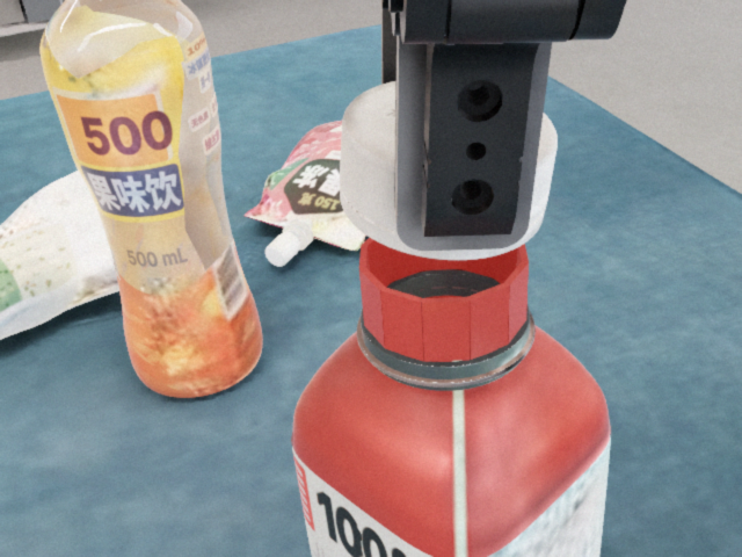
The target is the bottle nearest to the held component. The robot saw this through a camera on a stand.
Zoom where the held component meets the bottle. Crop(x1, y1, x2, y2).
crop(330, 90, 630, 390)
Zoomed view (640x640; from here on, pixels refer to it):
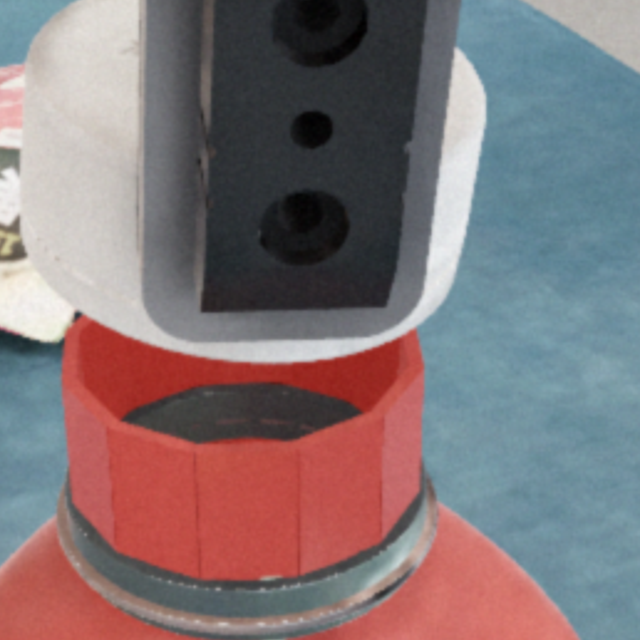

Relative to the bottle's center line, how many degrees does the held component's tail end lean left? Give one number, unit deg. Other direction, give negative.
-7

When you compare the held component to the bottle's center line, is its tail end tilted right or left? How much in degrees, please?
7° right

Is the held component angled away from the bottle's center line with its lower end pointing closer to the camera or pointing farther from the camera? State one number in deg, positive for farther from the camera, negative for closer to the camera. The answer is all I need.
+3

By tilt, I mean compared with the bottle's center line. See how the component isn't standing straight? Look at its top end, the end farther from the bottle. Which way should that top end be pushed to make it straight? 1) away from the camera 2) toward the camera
1

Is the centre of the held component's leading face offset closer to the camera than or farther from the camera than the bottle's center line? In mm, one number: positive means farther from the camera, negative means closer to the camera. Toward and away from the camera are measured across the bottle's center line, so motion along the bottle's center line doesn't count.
+2

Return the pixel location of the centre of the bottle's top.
[239, 348]

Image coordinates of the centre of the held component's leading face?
[237, 236]

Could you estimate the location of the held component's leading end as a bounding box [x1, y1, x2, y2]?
[20, 129, 454, 365]

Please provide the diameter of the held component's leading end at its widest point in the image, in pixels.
438

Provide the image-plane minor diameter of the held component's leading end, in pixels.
231

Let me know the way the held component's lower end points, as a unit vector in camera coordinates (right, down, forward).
[-0.06, 0.79, 0.61]

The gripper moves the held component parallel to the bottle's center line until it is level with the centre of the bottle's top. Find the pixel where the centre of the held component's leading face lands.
[240, 339]
